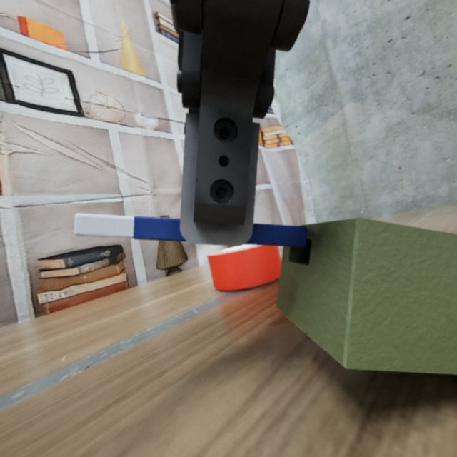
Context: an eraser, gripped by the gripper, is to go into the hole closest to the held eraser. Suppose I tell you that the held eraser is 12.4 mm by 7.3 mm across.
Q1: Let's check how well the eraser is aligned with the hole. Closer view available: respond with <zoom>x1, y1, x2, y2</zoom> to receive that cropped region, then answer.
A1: <zoom>220, 190, 340, 310</zoom>
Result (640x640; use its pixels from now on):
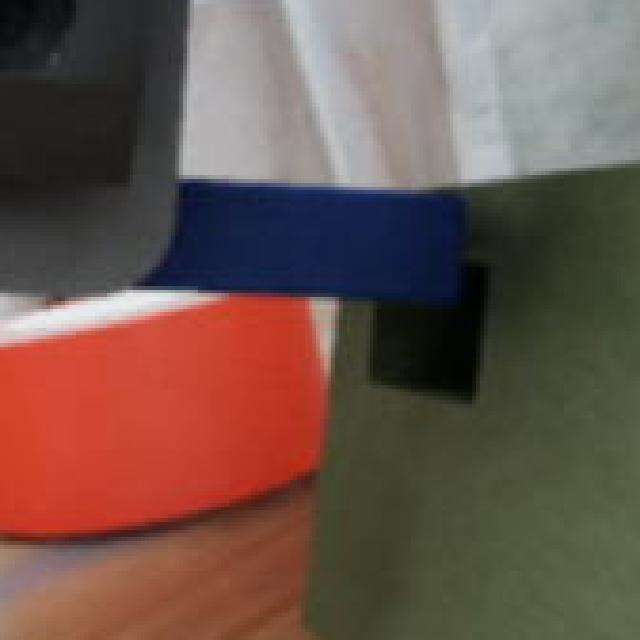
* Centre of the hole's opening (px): x=423, y=319
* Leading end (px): x=421, y=243
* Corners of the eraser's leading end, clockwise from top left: x=385, y=190, x=471, y=195, x=462, y=306, x=378, y=284
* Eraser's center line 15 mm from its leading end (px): x=219, y=232
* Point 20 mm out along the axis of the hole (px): x=152, y=281
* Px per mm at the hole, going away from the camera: 7.0
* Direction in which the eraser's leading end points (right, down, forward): [0.99, 0.06, 0.15]
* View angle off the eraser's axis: 62°
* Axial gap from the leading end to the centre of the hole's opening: 0.8 mm
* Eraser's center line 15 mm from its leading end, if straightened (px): x=220, y=213
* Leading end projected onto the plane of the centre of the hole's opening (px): x=431, y=245
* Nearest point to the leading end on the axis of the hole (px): x=412, y=318
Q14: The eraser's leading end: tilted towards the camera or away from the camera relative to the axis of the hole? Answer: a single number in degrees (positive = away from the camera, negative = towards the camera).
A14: 0
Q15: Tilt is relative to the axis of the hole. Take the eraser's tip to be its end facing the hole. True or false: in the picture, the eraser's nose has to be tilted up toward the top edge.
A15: False
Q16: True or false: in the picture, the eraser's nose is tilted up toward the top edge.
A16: True
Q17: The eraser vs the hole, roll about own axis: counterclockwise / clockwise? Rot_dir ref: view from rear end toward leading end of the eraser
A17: Clockwise
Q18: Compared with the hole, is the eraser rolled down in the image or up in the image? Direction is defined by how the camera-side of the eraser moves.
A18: Down
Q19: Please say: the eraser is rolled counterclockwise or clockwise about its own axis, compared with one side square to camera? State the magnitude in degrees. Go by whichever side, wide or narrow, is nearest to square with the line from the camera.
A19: Clockwise, 3°
